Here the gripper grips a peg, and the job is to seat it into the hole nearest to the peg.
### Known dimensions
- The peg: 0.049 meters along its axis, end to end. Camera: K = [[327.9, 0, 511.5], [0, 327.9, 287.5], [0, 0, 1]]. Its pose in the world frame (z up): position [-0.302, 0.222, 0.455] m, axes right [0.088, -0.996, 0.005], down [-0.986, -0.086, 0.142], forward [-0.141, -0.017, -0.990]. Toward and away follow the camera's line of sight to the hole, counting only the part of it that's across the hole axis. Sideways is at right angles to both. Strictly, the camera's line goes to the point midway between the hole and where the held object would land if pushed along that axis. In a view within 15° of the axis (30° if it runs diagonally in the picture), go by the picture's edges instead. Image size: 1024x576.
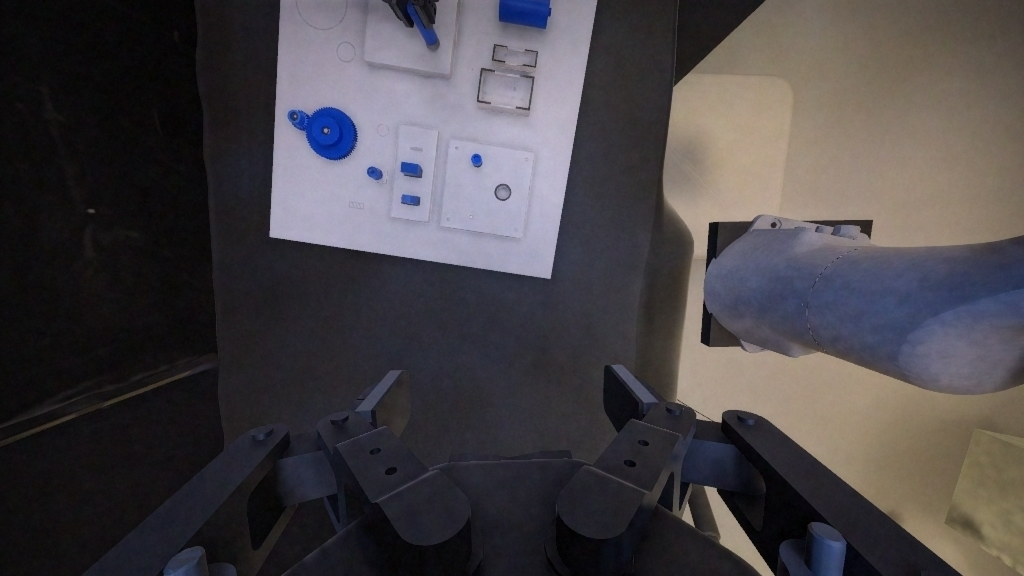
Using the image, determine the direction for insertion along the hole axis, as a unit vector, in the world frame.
[0.00, 0.00, -1.00]

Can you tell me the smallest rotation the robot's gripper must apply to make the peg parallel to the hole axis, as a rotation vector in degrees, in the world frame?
[7, -2, 0]

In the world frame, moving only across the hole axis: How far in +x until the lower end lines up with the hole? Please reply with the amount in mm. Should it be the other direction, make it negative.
0

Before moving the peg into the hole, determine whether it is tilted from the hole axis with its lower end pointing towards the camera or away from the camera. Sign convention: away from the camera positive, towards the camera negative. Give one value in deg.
-5

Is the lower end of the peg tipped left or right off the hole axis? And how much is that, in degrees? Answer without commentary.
5 deg right

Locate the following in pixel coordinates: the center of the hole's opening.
(432, 43)

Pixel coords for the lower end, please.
(431, 38)

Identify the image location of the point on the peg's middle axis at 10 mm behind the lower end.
(428, 32)

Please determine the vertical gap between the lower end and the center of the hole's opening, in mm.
9

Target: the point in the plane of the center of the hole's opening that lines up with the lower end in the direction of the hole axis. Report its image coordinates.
(432, 43)

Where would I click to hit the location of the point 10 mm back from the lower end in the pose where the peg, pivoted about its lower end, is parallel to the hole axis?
(429, 33)
